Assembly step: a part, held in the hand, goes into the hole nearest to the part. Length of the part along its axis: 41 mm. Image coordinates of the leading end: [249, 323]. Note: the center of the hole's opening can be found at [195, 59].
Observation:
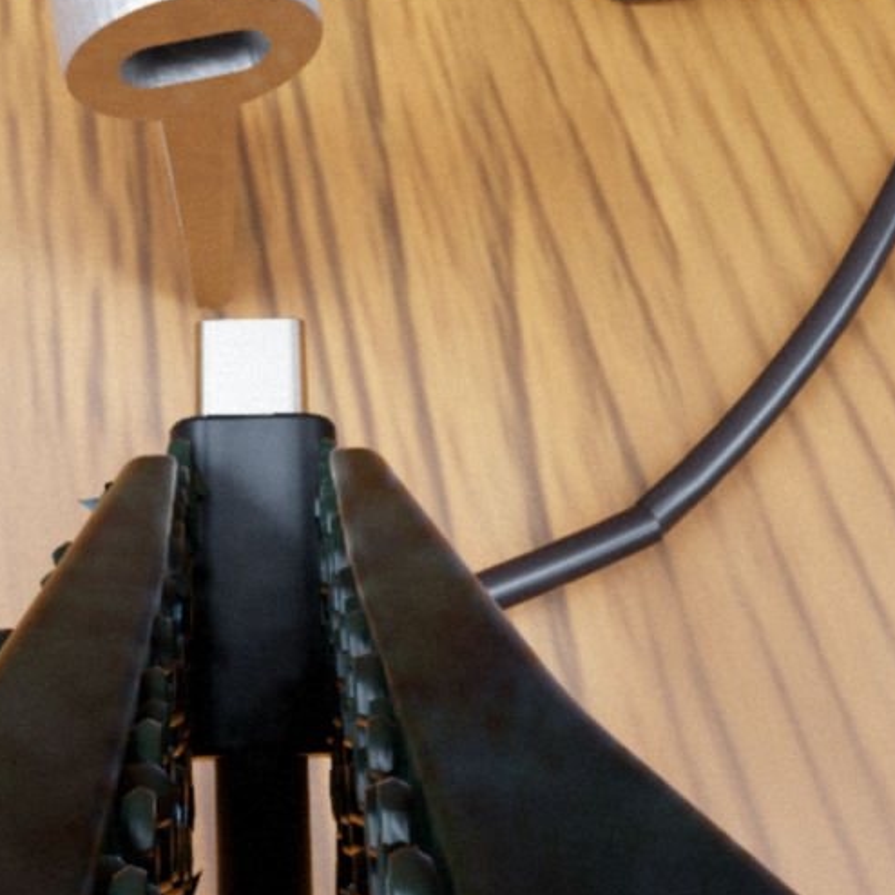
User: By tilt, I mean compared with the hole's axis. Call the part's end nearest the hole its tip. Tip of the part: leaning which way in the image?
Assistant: Right
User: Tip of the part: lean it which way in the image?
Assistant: Left
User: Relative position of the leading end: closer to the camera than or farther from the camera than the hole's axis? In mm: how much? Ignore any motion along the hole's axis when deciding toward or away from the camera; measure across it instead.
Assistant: Closer, 0.1 mm
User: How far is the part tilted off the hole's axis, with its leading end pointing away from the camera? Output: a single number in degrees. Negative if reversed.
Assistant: 1.4
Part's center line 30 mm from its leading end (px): [261, 774]
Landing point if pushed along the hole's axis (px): [191, 60]
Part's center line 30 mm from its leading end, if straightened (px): [347, 763]
